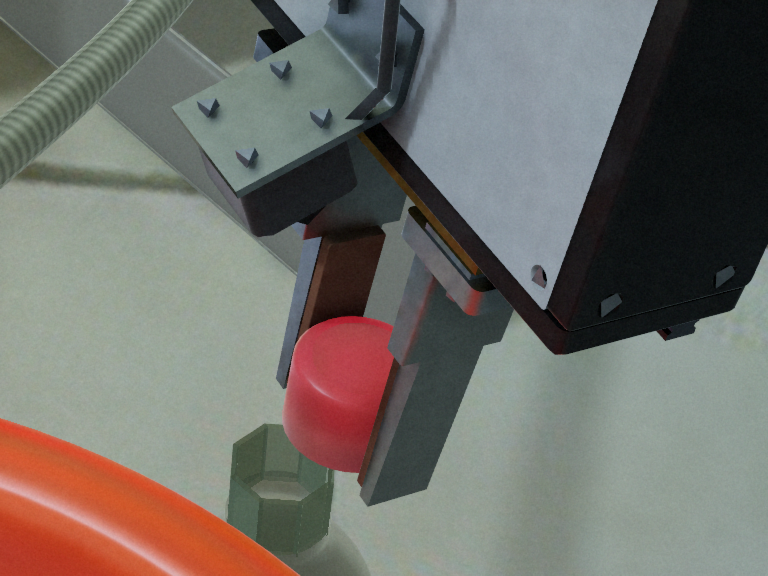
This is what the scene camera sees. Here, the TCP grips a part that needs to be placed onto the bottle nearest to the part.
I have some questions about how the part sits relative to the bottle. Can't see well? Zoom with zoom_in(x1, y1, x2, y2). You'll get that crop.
zoom_in(160, 176, 560, 576)
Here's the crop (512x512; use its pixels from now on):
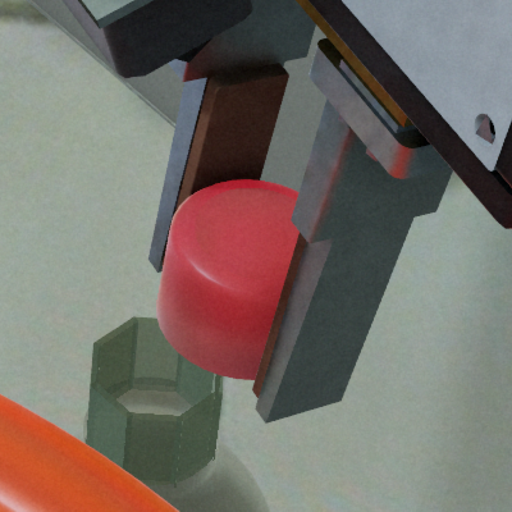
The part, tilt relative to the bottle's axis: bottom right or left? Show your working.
Bottom at (240,323)
20 mm back along its center line: (257,245)
If it were straight, that would be at (249,249)
The difference has a component of 6.9 px right
At about 5.66 px/mm, that's 6.9 / 5.66 = 1.2 mm
Its rear end leans asin(1.2 / 20) = 3° that way, so its bottom points left
Answer: left
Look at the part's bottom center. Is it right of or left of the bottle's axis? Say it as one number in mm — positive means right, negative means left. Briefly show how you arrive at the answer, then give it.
Bottom at (240,323), bottle at (157,368)
Gap along the axis ≈ 9.4 mm
Pushed straight on, it lands at (235,356)
Its miss has a component of 76.3 px right
Scale that way ≈ 5.42 px/mm
Offset = 76.3 / 5.42 = 14.1 mm
Answer: 14.1
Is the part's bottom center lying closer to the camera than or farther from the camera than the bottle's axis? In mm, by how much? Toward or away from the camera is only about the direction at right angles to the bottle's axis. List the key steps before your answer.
Bottom at (240,323), bottle at (157,368)
Gap along the axis ≈ 9.4 mm
Pushed straight on, it lands at (235,356)
Its miss has a component of 20.6 px farther from the camera
Scale that way ≈ 4.17 px/mm
Offset = 20.6 / 4.17 = 4.9 mm
Answer: farther, 4.9 mm
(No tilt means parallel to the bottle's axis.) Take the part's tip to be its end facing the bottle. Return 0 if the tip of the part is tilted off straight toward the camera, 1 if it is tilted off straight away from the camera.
0
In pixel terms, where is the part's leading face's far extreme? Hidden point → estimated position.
(245,265)
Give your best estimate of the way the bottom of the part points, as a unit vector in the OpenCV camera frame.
[-0.16, 0.74, 0.65]
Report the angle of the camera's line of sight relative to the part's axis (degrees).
45 degrees
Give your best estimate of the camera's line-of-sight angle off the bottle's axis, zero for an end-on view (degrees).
40 degrees
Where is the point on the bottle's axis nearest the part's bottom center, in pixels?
(160,335)
